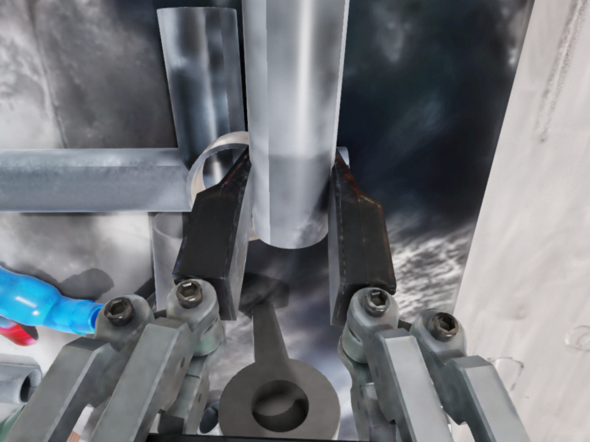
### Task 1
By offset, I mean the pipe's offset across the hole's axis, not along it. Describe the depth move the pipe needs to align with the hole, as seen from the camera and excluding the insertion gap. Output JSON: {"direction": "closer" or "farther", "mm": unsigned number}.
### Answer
{"direction": "farther", "mm": 1.8}
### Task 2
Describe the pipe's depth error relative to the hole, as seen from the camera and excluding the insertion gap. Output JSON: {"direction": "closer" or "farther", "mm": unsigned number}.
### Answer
{"direction": "closer", "mm": 1.8}
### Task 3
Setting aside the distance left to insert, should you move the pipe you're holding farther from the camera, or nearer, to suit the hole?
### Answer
Farther
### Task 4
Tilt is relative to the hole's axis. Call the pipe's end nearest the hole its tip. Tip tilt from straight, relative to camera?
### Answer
7° away from the camera.
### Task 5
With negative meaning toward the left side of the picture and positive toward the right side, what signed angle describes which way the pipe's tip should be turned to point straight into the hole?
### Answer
-2°
